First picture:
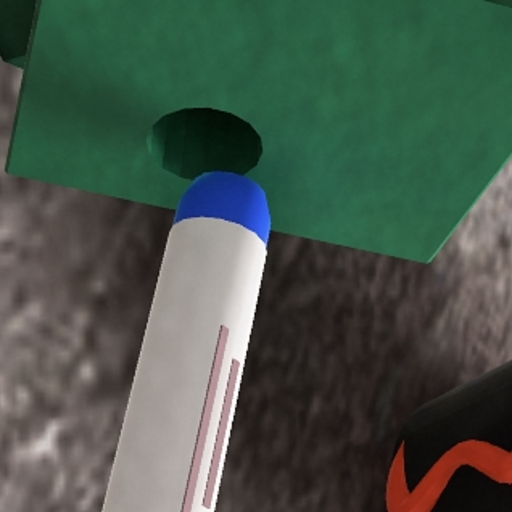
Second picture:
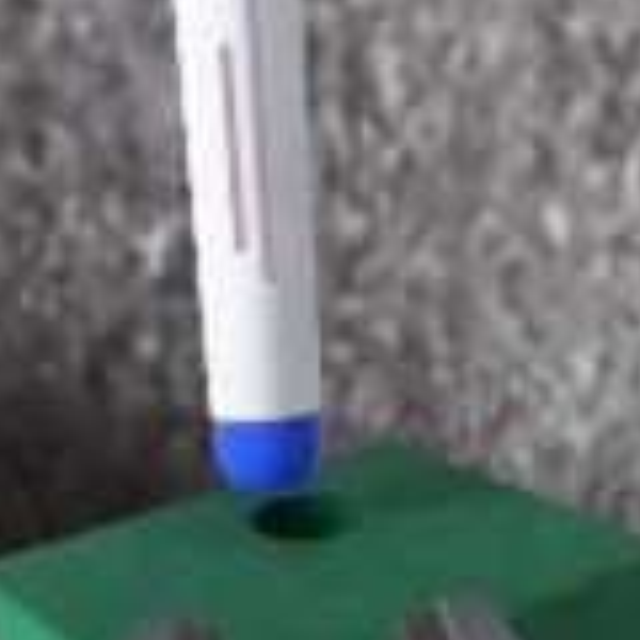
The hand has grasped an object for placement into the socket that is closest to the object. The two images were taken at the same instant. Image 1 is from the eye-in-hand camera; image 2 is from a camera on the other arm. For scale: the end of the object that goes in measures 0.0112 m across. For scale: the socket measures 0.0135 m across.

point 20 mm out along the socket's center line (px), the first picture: (191, 290)
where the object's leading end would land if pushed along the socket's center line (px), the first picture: (233, 160)

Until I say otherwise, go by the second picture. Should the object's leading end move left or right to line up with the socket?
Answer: right

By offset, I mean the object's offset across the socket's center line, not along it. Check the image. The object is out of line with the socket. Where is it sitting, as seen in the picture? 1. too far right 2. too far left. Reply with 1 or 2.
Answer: 2

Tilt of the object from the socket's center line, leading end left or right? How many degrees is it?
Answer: 1° left

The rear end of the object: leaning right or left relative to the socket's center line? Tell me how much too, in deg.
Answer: 1° right
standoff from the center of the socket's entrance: 3 mm
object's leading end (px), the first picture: (231, 179)
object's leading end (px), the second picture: (272, 496)

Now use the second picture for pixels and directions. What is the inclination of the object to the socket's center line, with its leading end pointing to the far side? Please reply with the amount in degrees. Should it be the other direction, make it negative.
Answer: -9
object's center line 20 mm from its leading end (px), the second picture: (258, 292)
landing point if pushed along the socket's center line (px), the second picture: (274, 522)
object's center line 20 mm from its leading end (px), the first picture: (198, 331)
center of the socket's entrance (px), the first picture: (204, 146)
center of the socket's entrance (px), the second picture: (311, 516)

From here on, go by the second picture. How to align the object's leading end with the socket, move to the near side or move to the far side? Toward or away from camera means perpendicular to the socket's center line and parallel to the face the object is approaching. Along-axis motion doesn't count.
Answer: far side

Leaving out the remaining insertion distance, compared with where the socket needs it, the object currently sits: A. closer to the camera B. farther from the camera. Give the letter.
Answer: A
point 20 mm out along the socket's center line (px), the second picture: (297, 323)

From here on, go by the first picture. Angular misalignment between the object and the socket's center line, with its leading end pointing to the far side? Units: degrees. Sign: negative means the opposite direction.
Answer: -6

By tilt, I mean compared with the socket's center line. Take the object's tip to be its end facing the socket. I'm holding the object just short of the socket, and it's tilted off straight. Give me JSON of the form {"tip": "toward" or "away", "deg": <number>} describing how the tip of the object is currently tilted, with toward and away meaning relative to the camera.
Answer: {"tip": "toward", "deg": 6}

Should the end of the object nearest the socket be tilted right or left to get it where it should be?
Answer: left

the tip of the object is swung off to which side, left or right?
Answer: right
